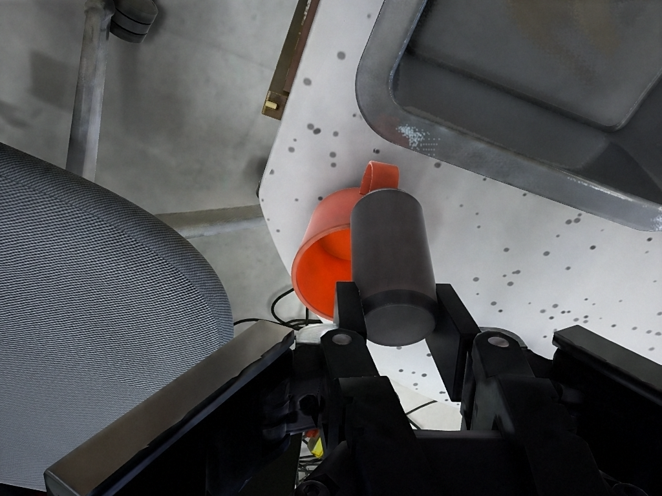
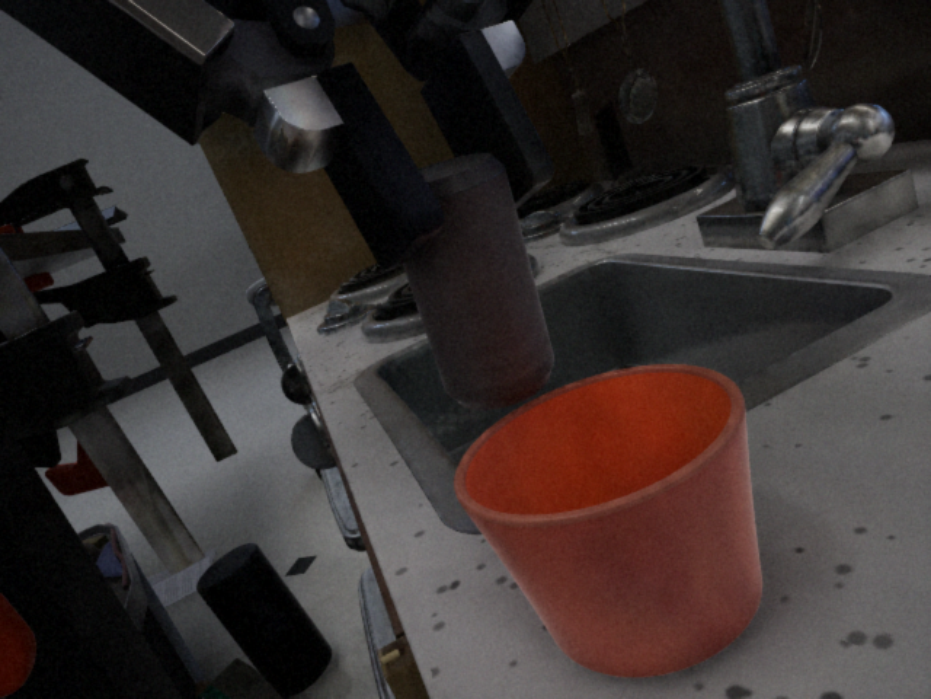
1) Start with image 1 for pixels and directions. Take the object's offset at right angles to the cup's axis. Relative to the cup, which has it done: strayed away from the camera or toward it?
toward

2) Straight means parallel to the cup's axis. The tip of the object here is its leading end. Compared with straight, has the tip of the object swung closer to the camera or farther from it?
closer

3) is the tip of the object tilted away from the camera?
no

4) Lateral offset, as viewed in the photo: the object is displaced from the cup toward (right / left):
Right

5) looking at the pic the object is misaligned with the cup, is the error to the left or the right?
to the right
